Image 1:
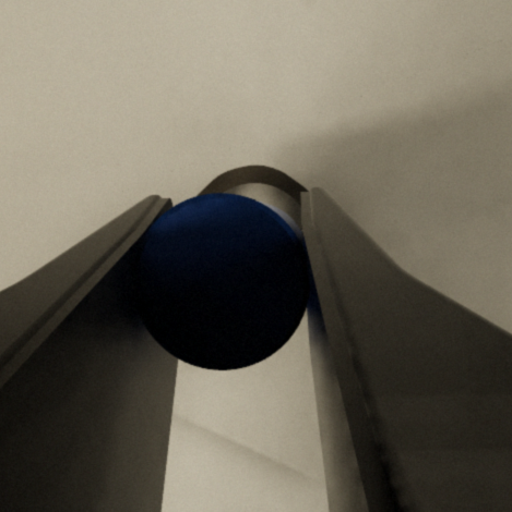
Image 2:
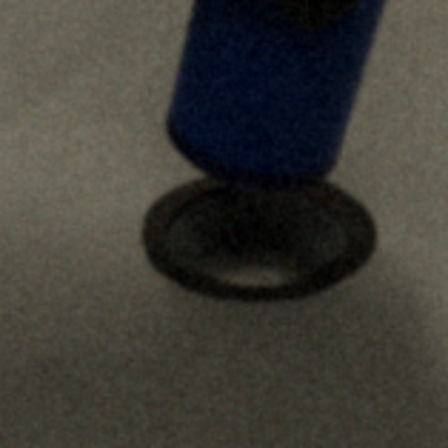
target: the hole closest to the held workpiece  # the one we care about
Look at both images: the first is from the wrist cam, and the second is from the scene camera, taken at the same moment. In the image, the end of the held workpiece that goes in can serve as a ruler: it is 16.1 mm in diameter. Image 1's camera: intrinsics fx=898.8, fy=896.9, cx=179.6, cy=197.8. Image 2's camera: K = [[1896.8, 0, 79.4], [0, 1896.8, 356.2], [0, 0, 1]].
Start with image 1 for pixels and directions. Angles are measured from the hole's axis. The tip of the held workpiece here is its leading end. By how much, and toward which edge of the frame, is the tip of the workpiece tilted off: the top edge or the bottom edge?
13° toward the bottom edge
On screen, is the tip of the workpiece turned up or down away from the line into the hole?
down
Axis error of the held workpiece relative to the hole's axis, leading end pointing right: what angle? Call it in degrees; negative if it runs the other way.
1
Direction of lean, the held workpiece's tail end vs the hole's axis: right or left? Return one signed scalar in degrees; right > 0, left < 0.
-1
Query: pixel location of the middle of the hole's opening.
[254, 237]
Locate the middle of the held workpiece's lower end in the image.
[251, 256]
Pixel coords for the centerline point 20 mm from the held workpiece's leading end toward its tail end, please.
[241, 263]
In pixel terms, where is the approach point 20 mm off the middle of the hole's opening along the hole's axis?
[247, 273]
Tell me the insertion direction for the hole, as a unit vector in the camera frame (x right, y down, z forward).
[0.13, -0.20, 0.97]
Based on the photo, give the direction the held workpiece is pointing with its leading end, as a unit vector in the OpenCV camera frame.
[0.14, 0.02, 0.99]
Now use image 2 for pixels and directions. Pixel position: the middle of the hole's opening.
[255, 232]
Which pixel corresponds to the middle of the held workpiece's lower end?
[250, 142]
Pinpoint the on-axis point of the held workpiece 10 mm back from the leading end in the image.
[276, 49]
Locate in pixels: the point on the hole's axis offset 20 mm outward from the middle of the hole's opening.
[255, 45]
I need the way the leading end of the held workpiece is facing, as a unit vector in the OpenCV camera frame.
[-0.17, 0.75, 0.64]
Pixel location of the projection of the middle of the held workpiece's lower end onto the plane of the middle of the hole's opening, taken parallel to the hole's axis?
[251, 232]
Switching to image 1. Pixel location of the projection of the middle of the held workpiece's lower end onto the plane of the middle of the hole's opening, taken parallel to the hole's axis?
[255, 239]
